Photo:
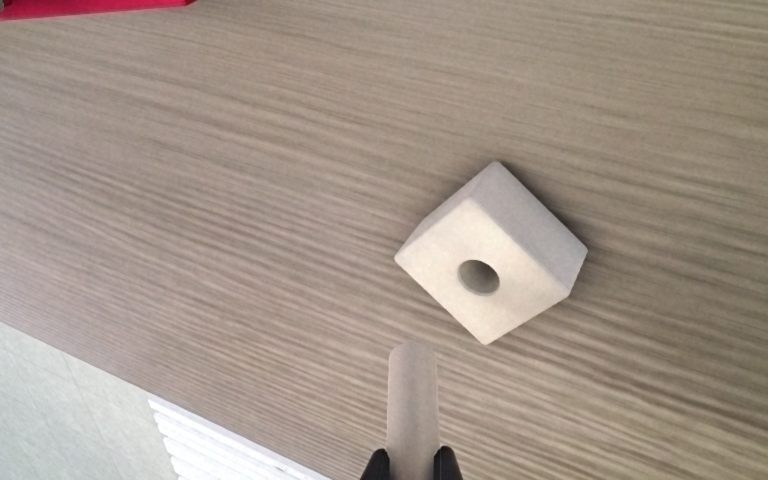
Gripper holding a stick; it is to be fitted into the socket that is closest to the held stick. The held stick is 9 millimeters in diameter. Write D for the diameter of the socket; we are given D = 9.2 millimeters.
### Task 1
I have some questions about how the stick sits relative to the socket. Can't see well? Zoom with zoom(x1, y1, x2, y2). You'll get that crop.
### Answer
zoom(220, 120, 580, 480)
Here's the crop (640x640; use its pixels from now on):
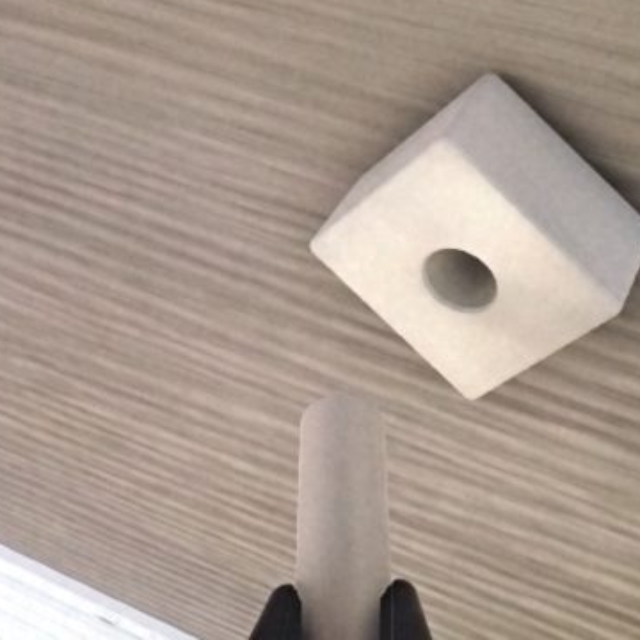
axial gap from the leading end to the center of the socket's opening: 26.3 mm
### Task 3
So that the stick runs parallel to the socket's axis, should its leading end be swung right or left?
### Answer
right
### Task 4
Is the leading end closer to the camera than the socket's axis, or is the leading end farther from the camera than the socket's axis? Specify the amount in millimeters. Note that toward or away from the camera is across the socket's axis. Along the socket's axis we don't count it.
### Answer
1.1 mm farther
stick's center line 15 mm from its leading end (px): (343, 539)
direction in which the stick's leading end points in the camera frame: [0.03, -0.63, 0.78]
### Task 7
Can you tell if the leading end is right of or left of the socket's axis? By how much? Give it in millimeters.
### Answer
2.9 mm left
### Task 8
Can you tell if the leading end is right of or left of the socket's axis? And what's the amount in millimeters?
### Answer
2.9 mm left
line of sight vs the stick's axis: 49°
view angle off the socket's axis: 44°
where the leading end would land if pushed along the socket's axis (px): (434, 275)
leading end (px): (342, 421)
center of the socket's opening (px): (458, 282)
